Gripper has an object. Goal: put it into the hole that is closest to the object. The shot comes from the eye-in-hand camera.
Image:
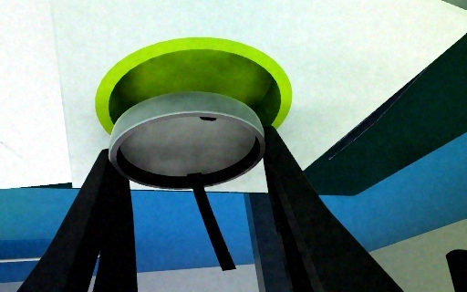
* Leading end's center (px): x=189, y=135
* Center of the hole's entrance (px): x=198, y=115
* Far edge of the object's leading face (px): x=192, y=167
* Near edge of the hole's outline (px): x=194, y=49
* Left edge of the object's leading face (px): x=116, y=141
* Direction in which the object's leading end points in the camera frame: [-0.14, -0.85, 0.51]
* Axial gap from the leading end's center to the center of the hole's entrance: 4.2 mm
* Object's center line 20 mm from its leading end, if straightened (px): x=193, y=191
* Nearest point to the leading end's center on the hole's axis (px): x=199, y=126
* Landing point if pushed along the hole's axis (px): x=188, y=124
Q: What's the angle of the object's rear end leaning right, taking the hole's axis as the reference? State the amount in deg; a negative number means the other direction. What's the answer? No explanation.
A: 0
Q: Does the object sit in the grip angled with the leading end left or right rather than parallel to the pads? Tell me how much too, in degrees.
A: 0°
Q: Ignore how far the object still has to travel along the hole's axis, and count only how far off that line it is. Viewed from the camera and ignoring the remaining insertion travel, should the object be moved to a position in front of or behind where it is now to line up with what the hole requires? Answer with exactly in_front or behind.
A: in_front
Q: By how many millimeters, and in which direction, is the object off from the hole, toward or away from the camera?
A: 4.7 mm away from the camera
